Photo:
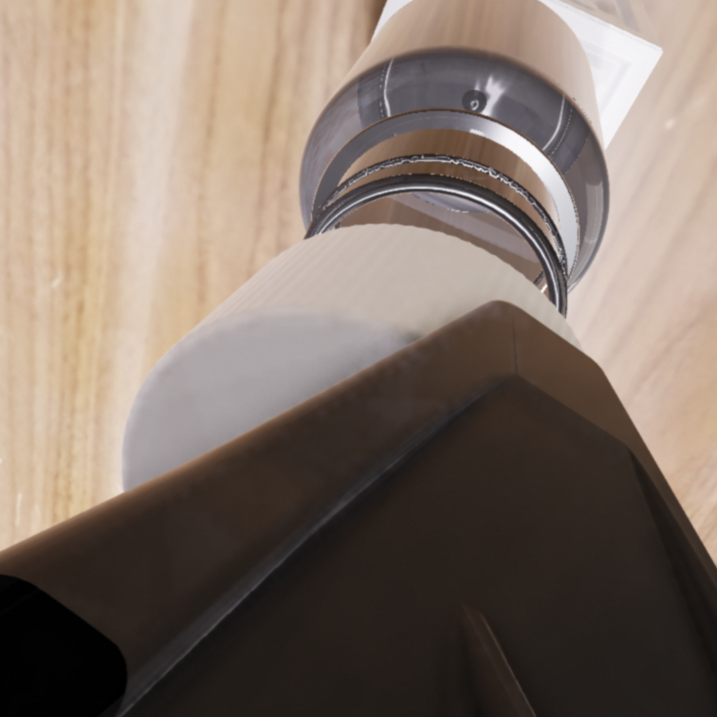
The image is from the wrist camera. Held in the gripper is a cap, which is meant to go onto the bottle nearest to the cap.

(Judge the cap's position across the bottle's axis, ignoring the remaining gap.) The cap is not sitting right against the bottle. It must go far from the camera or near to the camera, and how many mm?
Far from the camera, by 2.5 mm.
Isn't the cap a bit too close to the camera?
Yes
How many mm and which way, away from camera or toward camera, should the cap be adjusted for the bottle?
2.5 mm away from the camera.
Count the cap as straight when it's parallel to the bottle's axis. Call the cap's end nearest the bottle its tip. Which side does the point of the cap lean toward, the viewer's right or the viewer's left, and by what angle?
The viewer's right, 9°
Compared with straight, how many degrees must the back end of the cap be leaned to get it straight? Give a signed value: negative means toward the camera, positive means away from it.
+6°
